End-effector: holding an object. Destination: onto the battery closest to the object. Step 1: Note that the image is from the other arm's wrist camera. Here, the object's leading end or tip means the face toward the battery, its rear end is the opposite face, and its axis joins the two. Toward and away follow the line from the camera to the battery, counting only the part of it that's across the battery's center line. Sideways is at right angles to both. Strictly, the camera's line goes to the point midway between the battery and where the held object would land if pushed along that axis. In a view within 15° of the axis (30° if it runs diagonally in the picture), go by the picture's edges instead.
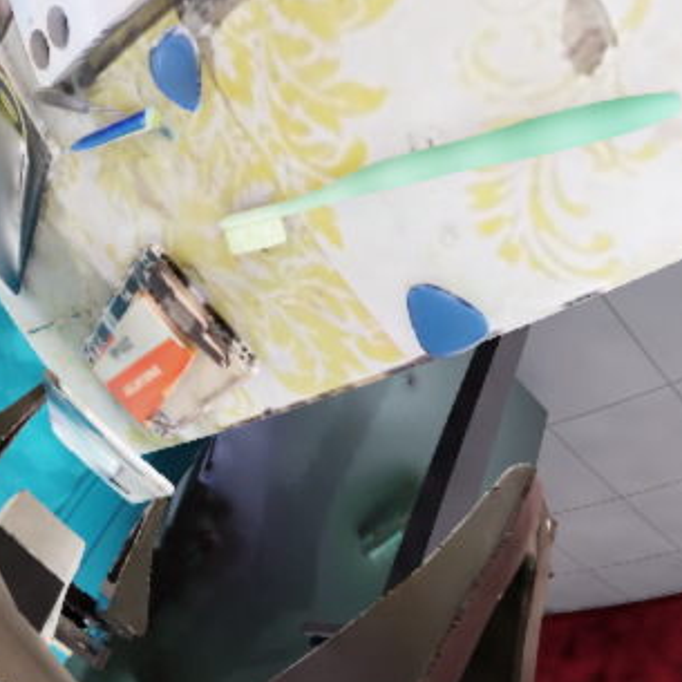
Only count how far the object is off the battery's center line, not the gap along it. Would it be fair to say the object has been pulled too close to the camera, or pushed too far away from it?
pushed
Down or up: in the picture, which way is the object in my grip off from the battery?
down
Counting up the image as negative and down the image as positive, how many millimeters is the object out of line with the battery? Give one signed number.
+10.0 mm
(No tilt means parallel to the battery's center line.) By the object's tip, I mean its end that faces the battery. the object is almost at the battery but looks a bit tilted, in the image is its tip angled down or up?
its tip is angled up.
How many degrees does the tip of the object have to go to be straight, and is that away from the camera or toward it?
8°, away from the camera
